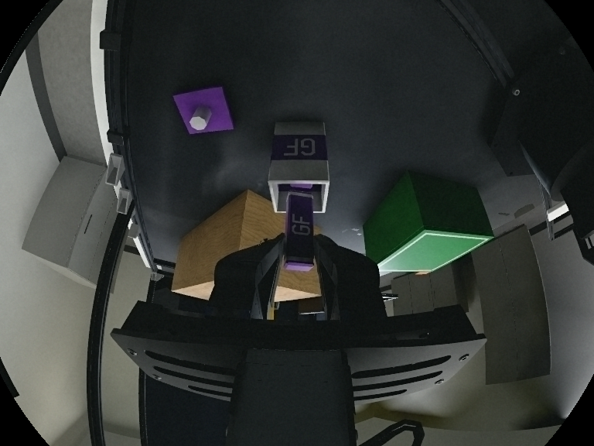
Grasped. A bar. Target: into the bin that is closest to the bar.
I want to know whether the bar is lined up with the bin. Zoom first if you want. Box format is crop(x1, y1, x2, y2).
crop(230, 130, 400, 300)
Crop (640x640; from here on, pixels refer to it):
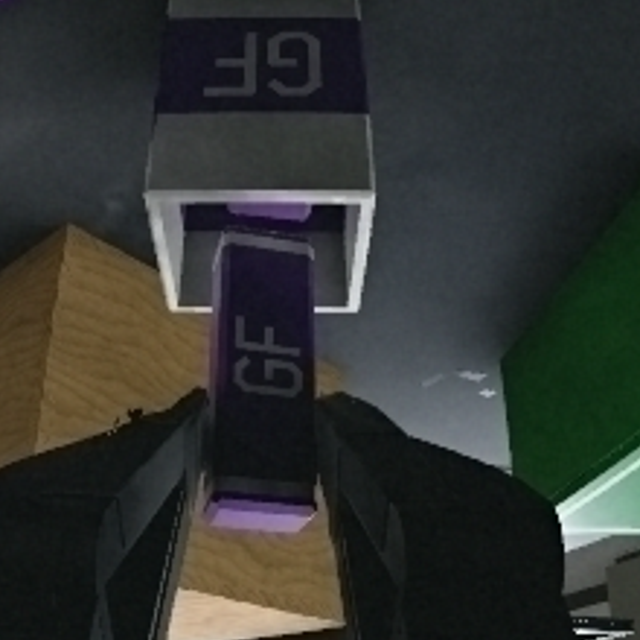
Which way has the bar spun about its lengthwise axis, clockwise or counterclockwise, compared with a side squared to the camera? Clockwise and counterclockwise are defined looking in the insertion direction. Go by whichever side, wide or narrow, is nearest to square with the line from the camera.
Clockwise
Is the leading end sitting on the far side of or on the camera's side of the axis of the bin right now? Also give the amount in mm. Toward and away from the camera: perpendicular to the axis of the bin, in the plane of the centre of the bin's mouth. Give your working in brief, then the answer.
Leading end at (262, 244), bin at (261, 259)
Gap along the axis ≈ 3.7 mm
Pushed straight in, it lands at (263, 230)
Its miss has a component of 28.9 px towards the camera
Scale that way ≈ 2.48 px/mm
Offset = 28.9 / 2.48 = 11.7 mm
So: 11.7 mm to the camera's side
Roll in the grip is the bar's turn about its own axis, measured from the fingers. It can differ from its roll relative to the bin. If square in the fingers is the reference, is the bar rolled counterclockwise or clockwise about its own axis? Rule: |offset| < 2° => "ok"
Clockwise
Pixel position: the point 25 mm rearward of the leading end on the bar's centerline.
(261, 341)
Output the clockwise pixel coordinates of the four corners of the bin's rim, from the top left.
(157, 202), (361, 203), (348, 308), (177, 307)
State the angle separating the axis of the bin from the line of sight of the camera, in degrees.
56
